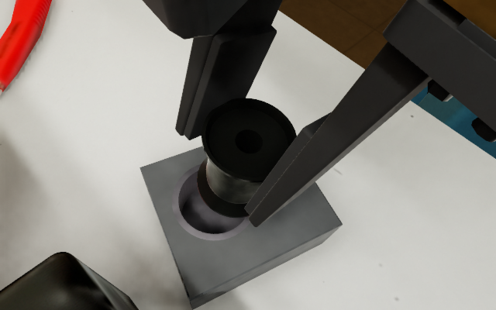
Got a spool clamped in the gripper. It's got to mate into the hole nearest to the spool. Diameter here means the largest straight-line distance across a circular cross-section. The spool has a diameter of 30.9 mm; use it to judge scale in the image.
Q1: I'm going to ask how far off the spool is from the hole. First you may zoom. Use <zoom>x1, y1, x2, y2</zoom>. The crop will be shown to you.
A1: <zoom>130, 60, 340, 270</zoom>
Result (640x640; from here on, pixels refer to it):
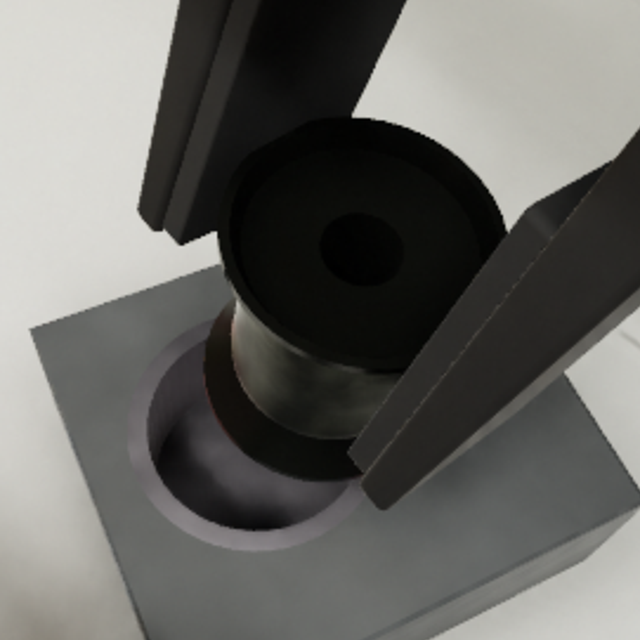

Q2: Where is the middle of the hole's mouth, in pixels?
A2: [258, 423]

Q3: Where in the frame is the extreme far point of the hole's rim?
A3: [272, 328]

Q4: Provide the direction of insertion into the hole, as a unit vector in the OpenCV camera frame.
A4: [-0.11, 0.52, 0.85]

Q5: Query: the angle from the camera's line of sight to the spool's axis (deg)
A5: 26

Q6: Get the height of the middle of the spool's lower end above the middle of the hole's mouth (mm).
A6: 14

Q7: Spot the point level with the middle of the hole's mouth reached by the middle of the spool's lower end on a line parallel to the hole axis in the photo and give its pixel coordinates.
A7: [312, 413]

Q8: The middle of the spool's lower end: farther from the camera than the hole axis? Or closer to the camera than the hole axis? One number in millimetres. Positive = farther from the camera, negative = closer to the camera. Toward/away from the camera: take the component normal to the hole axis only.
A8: +2

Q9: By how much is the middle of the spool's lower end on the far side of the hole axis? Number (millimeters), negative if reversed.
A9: +2

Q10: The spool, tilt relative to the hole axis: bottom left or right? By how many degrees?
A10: 4° left

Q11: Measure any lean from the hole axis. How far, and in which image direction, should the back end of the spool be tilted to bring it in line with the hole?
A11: 4° to the left
